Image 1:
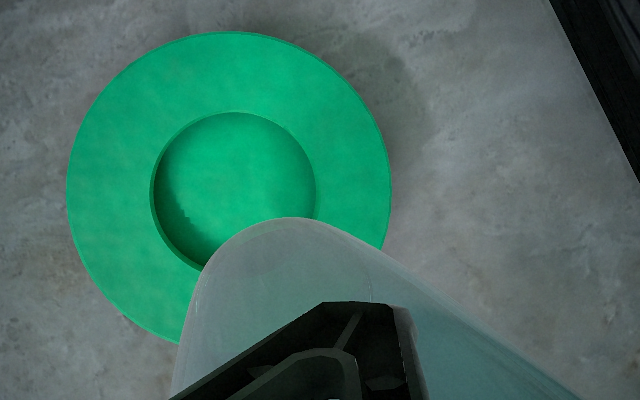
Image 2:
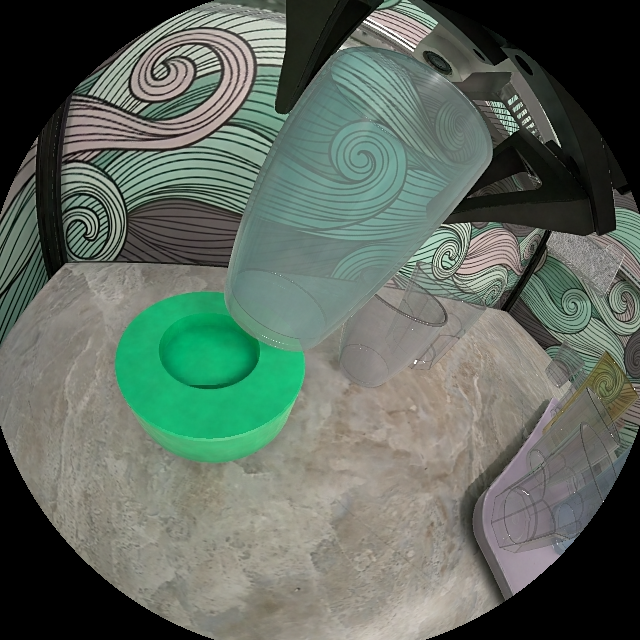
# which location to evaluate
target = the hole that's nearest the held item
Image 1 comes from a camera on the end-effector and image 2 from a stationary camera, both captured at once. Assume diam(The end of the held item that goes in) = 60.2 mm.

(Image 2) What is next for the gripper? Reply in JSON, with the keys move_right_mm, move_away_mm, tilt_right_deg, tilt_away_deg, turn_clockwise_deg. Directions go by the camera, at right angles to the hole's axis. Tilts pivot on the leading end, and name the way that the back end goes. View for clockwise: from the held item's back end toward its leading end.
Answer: {"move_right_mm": -34.3, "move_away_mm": 0.2, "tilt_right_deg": -14, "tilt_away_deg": 0, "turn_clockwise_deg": 0}
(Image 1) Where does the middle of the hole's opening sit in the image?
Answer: (237, 195)
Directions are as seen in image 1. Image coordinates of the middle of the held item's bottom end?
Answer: (284, 299)
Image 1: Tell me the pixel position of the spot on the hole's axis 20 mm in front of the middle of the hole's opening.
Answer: (238, 198)
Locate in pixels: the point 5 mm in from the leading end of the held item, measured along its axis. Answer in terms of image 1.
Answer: (287, 307)
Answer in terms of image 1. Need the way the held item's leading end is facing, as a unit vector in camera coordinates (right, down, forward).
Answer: [-0.26, -0.29, 0.92]
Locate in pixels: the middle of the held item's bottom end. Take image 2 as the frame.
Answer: (275, 310)
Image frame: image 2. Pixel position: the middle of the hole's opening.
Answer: (209, 345)
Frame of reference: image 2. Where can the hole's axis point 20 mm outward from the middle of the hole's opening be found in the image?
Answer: (209, 318)
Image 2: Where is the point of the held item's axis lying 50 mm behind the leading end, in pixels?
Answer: (327, 226)
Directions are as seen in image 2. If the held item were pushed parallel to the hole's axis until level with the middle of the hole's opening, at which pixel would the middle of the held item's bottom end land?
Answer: (265, 351)
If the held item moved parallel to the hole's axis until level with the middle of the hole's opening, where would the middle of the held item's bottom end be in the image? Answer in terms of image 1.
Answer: (275, 279)
